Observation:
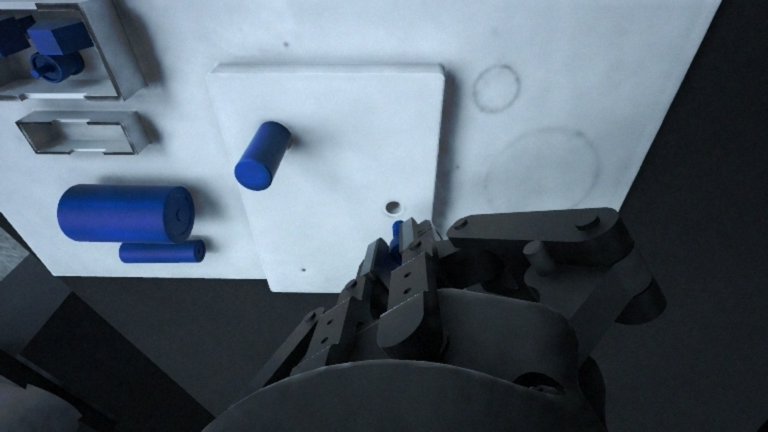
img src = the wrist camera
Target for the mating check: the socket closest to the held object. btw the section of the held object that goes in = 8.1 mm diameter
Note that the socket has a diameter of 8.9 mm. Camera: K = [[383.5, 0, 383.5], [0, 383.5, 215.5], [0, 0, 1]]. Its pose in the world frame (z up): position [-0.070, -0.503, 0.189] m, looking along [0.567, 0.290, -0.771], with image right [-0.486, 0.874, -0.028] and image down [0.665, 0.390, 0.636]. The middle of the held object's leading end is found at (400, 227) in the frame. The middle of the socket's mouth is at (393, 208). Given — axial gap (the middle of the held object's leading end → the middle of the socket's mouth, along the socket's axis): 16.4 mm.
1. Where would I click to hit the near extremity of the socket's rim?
(393, 201)

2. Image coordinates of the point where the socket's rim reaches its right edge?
(401, 208)

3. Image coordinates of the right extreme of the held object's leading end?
(407, 227)

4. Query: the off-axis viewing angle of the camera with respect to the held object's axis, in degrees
27°

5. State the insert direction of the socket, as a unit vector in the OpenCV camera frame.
[0.03, -0.64, 0.77]

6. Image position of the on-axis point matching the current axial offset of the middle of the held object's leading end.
(393, 227)

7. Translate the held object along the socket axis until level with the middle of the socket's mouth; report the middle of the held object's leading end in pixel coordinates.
(399, 207)

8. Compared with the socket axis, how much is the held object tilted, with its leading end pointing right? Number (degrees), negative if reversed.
-3

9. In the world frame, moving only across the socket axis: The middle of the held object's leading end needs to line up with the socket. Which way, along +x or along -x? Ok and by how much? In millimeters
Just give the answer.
+x, 1.8 mm

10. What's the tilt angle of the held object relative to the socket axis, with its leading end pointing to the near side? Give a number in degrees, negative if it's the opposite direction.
-14

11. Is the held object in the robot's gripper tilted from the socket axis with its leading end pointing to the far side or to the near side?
far side

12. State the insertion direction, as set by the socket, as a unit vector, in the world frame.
[0.00, 0.00, -1.00]

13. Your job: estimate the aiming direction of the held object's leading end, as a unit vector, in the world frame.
[0.24, 0.08, -0.97]

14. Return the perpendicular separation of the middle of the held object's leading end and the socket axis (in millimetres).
3.4 mm
